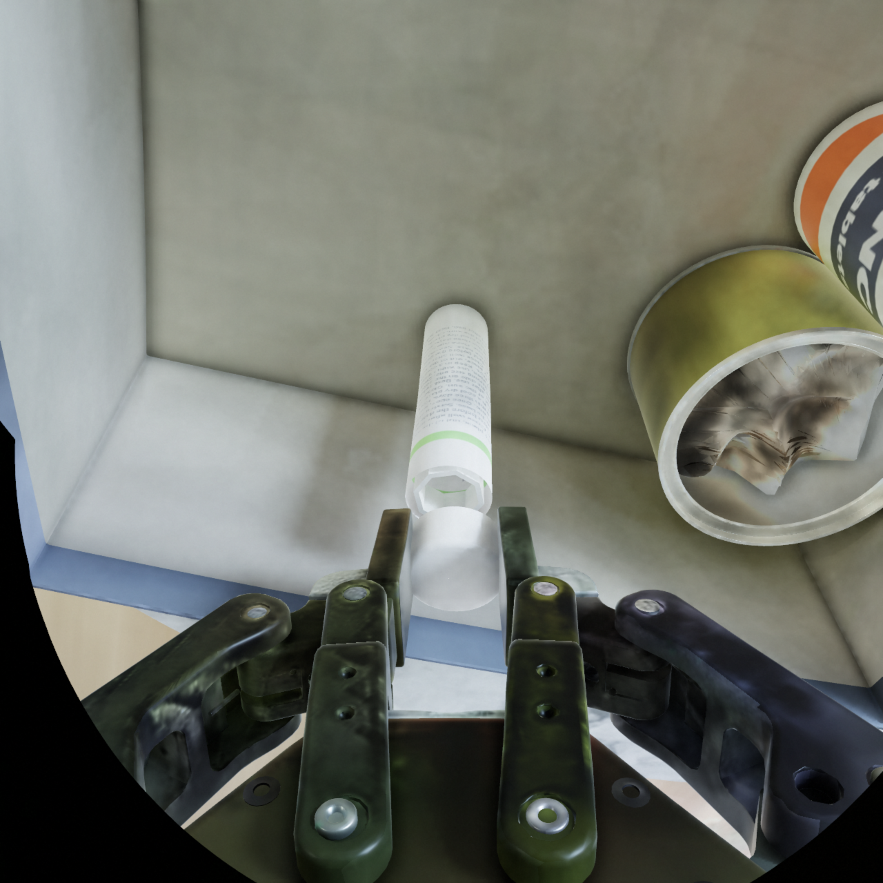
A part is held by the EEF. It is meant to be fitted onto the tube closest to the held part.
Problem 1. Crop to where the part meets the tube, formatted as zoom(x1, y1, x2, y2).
zoom(360, 430, 540, 610)
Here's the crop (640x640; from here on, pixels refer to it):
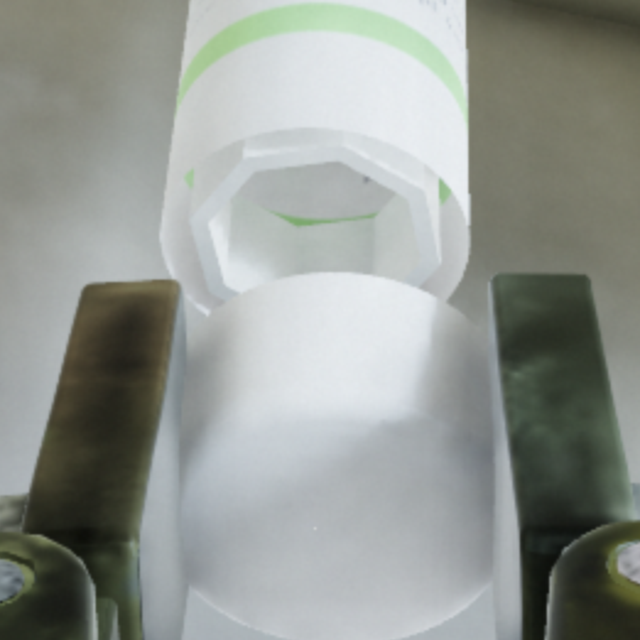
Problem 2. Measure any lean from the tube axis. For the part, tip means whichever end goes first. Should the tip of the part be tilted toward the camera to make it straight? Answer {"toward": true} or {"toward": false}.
{"toward": true}
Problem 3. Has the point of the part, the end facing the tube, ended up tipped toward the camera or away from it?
Away from it
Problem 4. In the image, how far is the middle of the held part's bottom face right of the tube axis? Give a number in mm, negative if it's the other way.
+2.2
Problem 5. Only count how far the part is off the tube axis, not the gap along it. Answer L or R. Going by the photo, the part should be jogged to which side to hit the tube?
L
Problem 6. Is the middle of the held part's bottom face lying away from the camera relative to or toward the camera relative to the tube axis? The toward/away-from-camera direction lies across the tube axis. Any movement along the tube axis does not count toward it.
Away
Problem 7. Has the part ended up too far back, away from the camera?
Yes
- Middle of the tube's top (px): (314, 242)
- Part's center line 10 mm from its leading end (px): (336, 493)
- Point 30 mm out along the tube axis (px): (304, 533)
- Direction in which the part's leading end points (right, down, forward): [0.04, -0.53, 0.85]
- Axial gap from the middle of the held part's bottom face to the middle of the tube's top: 15.3 mm
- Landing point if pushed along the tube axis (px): (343, 261)
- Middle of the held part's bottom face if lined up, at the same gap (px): (309, 382)
